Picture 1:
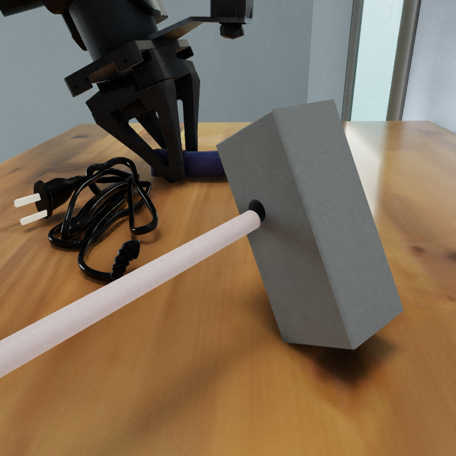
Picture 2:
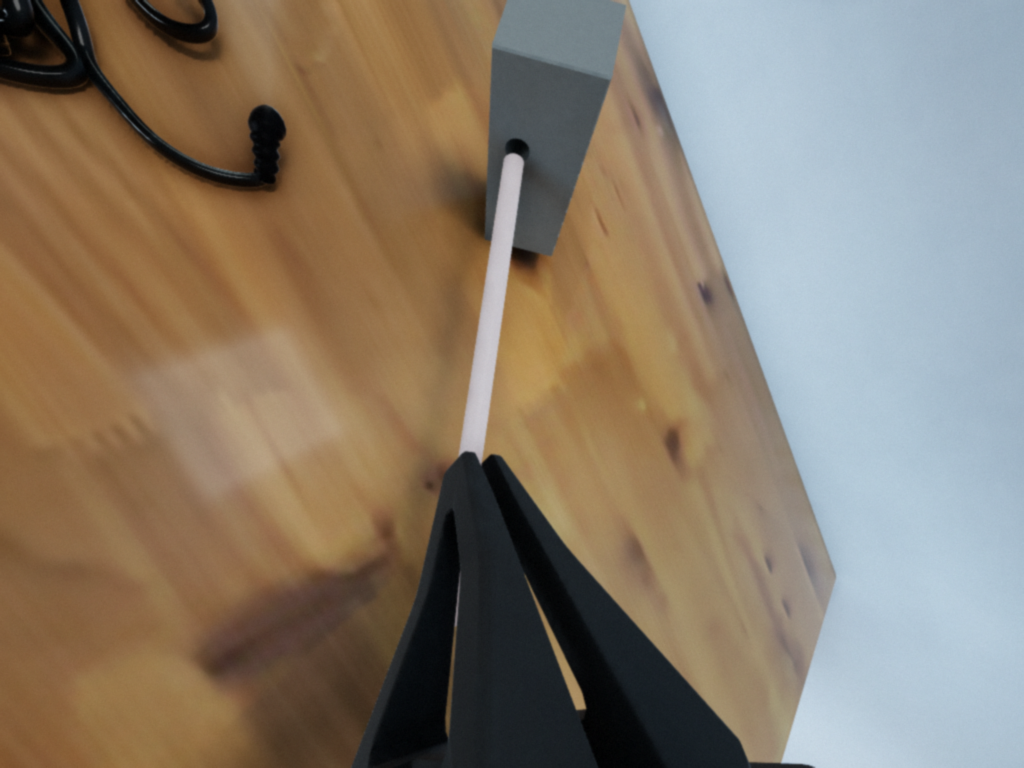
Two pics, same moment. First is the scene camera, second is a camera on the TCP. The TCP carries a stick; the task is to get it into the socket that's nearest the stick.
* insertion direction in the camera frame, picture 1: [0.77, -0.29, 0.58]
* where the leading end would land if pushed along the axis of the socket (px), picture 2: (515, 155)
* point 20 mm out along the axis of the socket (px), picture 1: (213, 226)
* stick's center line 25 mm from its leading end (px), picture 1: (204, 246)
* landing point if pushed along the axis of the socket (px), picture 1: (257, 217)
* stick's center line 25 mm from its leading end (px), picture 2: (504, 223)
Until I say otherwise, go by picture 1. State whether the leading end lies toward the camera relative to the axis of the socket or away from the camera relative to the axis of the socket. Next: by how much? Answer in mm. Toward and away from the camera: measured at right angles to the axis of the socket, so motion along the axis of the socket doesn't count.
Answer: 1 mm away
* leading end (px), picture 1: (253, 219)
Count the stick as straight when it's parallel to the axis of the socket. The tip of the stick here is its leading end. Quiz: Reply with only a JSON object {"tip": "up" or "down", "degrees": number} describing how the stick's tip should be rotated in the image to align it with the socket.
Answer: {"tip": "down", "degrees": 6}
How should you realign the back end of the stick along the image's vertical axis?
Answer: Tilt it up
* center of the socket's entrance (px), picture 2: (517, 150)
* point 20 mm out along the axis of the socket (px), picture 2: (504, 195)
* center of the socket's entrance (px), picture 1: (256, 211)
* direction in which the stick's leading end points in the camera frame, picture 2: [0.13, -0.98, 0.18]
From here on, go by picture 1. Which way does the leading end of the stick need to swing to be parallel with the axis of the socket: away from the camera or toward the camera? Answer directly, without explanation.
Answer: toward
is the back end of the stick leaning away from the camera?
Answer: no
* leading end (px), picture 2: (513, 160)
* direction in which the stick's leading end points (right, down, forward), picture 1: [0.67, -0.36, 0.65]
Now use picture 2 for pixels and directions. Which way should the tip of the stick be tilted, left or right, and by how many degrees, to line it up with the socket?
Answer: Right, 6 degrees
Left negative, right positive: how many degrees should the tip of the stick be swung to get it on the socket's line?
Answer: 6°
